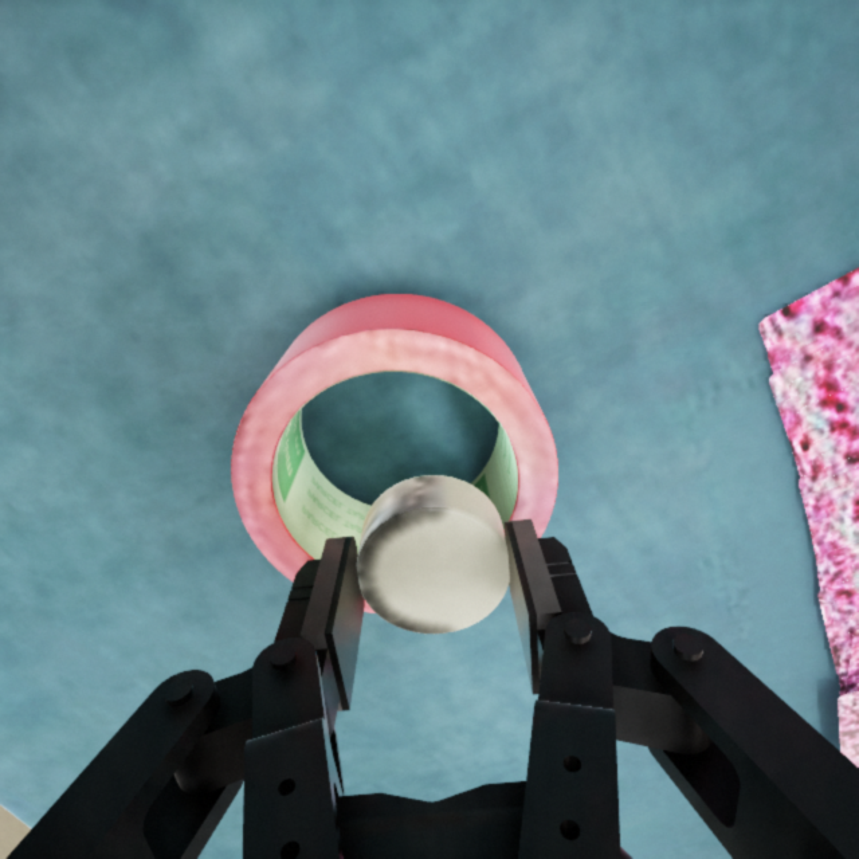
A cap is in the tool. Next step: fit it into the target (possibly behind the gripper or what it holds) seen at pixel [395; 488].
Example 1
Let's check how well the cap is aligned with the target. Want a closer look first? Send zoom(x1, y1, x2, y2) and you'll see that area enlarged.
zoom(120, 210, 650, 740)
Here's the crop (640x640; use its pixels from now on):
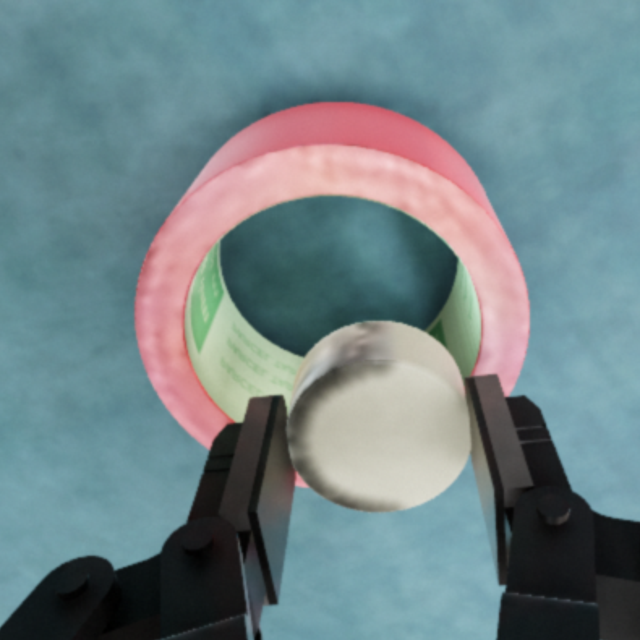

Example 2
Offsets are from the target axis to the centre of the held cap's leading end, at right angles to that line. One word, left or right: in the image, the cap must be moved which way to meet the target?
left

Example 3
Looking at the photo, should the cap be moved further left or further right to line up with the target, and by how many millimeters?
Further left, 11.2 mm

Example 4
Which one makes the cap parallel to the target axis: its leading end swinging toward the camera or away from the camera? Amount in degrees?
1 degree toward

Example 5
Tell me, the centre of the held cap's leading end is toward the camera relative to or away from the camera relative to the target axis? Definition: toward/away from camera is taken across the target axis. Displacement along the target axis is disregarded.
Away

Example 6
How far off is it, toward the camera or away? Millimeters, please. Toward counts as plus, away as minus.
-7.1 mm

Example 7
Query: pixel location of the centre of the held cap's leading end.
[378, 394]

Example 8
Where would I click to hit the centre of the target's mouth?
[333, 337]

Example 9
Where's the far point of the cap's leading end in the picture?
[375, 462]

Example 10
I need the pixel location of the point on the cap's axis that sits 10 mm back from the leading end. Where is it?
[378, 419]

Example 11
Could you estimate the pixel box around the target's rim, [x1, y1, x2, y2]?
[183, 194, 482, 456]

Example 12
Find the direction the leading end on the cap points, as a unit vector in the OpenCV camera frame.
[-0.01, -0.39, 0.92]

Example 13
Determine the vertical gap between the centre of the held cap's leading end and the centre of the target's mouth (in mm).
14.5
